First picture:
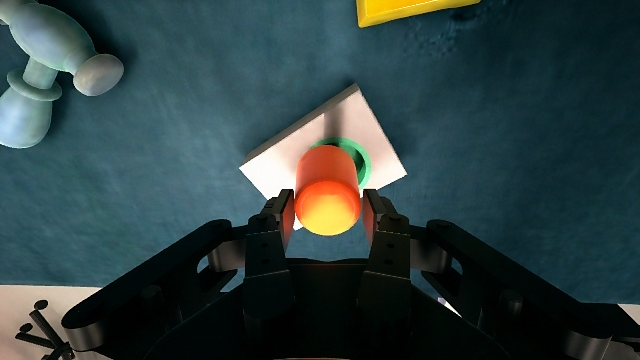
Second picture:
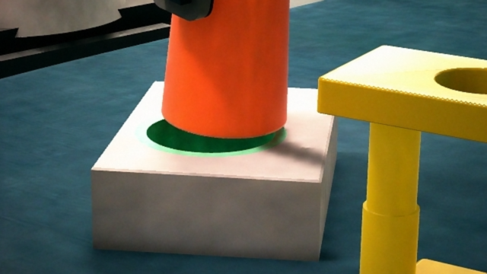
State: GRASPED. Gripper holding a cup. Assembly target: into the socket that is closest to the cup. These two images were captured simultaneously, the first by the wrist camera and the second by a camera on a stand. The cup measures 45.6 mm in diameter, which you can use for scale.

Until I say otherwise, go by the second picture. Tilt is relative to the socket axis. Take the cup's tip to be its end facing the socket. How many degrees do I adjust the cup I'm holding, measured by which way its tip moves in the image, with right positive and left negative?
3°
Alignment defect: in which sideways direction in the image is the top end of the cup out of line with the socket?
Right
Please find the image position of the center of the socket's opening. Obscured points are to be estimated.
[210, 131]
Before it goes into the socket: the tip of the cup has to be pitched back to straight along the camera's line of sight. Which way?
Toward the lens
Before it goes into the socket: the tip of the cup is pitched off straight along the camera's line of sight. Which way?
Away from the lens
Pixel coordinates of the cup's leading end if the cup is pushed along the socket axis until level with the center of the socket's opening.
[224, 127]
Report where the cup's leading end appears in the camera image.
[224, 115]
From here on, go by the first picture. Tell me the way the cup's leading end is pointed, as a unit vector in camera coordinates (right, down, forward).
[0.03, -0.43, 0.90]
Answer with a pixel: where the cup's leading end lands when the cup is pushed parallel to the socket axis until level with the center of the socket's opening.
[326, 170]
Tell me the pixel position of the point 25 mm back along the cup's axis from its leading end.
[325, 188]
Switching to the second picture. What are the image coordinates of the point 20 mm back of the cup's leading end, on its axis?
[227, 62]
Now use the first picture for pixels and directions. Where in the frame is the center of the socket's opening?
[335, 170]
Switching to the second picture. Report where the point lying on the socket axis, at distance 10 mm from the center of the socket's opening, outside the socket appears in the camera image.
[211, 105]
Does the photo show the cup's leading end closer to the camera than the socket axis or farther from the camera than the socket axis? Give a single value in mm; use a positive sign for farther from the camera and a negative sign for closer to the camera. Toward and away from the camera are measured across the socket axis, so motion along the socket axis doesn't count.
5.9
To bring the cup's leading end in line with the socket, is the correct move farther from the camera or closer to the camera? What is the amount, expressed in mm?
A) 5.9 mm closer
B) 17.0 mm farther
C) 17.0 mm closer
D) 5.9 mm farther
A
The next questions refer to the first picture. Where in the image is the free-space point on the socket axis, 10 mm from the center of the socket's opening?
[336, 176]
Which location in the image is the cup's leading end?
[326, 173]
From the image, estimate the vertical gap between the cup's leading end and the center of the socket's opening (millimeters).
4.6
